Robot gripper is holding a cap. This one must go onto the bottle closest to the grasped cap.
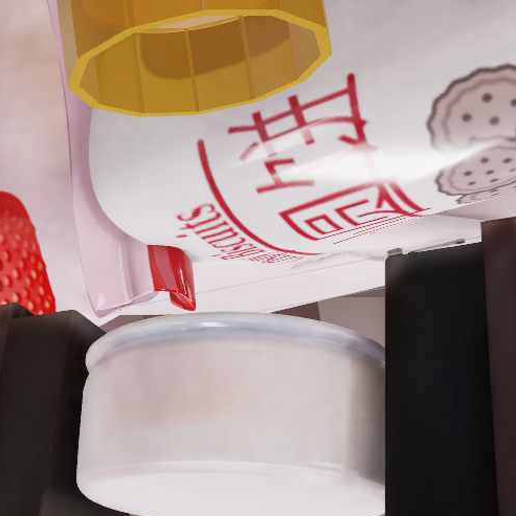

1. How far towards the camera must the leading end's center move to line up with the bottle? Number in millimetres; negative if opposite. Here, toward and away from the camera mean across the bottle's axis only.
+6
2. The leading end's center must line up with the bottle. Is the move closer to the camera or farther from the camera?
closer
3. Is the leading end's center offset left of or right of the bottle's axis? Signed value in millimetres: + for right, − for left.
0
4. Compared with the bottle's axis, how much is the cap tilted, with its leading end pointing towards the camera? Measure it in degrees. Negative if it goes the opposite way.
-16
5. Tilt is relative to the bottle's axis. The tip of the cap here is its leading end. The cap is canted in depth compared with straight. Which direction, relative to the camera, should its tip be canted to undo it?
Toward the camera
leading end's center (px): [240, 367]
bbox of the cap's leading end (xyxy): [86, 309, 398, 410]
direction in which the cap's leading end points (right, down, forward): [0.05, -0.92, 0.38]
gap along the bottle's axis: 37 mm
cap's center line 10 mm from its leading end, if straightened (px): [252, 447]
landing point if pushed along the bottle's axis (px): [200, 88]
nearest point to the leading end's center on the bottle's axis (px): [243, 364]
